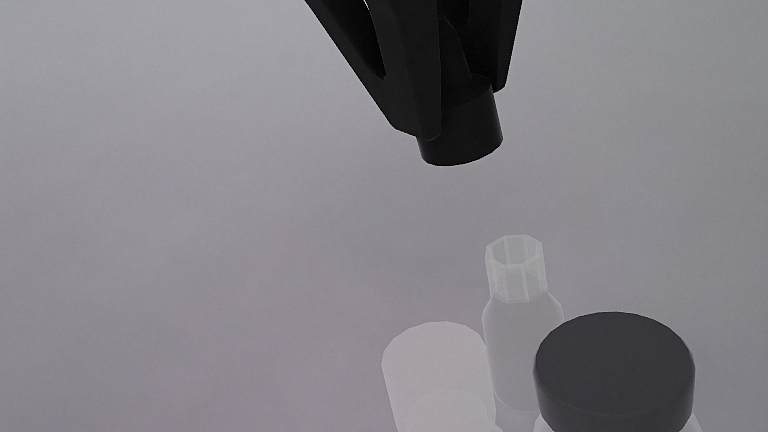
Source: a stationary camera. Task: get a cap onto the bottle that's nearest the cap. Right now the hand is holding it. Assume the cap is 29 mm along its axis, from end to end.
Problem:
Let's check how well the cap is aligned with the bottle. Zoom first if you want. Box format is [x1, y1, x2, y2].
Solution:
[380, 0, 730, 350]
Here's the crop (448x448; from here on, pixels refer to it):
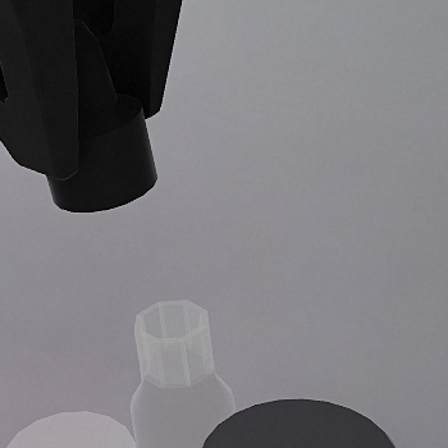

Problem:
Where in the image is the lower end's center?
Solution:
(105, 186)

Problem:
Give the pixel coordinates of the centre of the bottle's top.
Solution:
(170, 320)

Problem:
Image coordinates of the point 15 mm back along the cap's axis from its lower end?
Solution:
(84, 107)

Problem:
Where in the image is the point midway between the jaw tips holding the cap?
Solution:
(89, 139)

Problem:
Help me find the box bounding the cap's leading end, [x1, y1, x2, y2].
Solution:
[53, 161, 157, 213]

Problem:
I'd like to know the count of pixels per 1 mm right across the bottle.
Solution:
5.5

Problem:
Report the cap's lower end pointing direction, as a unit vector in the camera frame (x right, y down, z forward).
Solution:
[0.27, 0.84, 0.47]

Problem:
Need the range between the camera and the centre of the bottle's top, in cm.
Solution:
20.6 cm

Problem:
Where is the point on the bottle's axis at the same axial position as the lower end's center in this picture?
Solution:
(152, 181)

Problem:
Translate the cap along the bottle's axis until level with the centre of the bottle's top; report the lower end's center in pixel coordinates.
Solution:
(126, 325)

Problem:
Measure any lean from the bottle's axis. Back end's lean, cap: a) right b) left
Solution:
b

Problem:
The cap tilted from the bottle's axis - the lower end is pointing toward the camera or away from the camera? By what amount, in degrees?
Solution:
Toward, 1.9 deg
